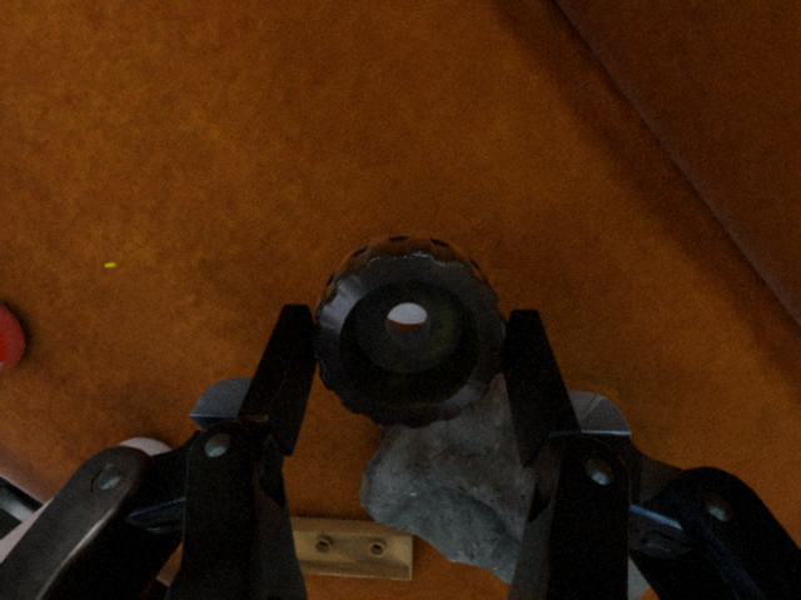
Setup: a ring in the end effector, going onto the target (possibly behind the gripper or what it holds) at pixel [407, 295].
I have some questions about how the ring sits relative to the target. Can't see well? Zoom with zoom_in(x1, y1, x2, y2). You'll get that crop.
zoom_in(240, 170, 500, 430)
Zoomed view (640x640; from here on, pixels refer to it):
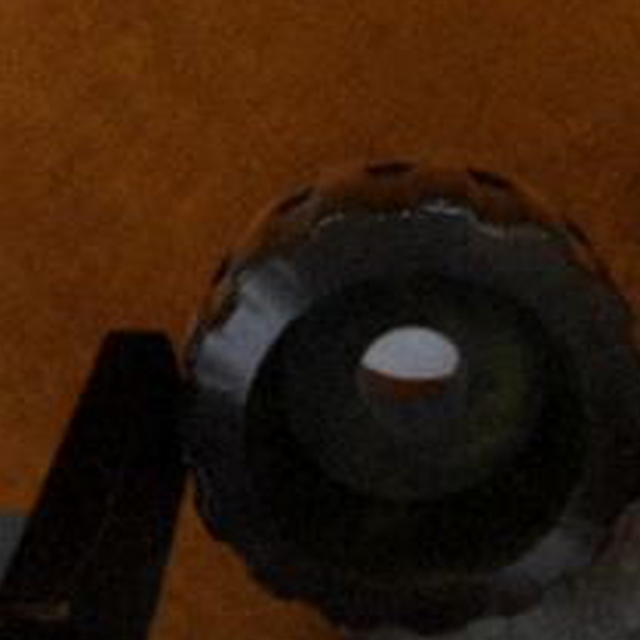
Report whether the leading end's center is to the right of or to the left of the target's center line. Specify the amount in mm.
1.4 mm right
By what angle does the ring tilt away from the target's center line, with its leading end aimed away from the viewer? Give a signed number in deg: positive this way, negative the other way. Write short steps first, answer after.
If it were straight, the ring would be seen about 21° from end-on
It's seen about 20° from end-on
Its tail end leans 21 - 20 = 1° toward the viewer, so its leading end points away from the viewer
Answer: +1
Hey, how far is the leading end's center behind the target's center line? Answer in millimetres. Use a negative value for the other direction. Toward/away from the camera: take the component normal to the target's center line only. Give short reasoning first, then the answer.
Leading end at [409, 349], target at [409, 308]
Gap along the axis ≈ 8.7 mm
Pushed straight on, it lands at [413, 331]
Its miss has a component of 21.4 px away from the viewer
Scale that way ≈ 5.75 px/mm
Offset = 21.4 / 5.75 = 3.7 mm
Answer: +3.7
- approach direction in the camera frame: [0.09, -0.31, 0.94]
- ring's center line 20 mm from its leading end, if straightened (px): [397, 402]
